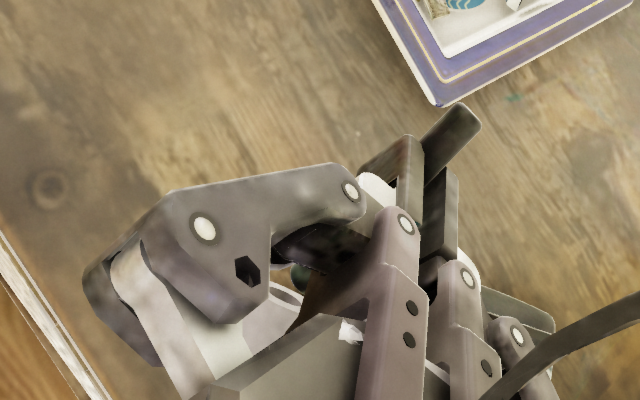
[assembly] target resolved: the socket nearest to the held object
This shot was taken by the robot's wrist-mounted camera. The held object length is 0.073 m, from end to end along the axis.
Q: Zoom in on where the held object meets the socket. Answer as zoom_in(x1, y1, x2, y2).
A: zoom_in(220, 250, 320, 350)
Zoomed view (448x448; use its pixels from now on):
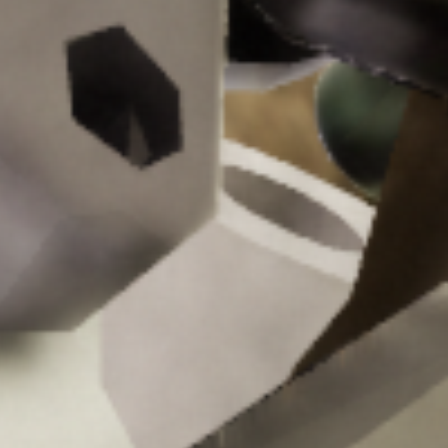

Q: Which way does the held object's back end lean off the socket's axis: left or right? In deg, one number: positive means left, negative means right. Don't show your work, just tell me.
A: -18.9

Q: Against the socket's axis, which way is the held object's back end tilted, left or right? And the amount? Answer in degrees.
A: right, 18.9°

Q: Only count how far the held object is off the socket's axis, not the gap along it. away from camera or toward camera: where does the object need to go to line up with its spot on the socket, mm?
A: away from camera, 2.5 mm

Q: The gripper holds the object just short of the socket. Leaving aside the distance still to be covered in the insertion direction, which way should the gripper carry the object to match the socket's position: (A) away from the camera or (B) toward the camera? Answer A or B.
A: A

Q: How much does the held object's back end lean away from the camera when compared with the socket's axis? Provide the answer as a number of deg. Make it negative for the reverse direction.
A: -12.4

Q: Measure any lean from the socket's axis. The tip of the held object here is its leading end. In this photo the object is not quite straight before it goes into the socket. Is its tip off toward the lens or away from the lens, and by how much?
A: Away from the lens, 12.4°

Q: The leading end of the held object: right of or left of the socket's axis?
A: right

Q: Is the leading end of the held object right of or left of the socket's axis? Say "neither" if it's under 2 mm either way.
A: right

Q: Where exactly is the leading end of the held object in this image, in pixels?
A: [353, 150]

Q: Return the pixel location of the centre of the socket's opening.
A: [287, 207]

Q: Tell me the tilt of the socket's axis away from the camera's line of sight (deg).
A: 78.2°

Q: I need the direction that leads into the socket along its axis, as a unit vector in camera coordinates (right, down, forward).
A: [-0.42, 0.90, 0.07]

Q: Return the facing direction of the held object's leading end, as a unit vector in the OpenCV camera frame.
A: [-0.67, 0.69, 0.27]

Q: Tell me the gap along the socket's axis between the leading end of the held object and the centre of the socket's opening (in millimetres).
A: 6.0 mm

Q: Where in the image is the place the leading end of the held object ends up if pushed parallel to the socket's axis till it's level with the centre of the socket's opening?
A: [316, 229]
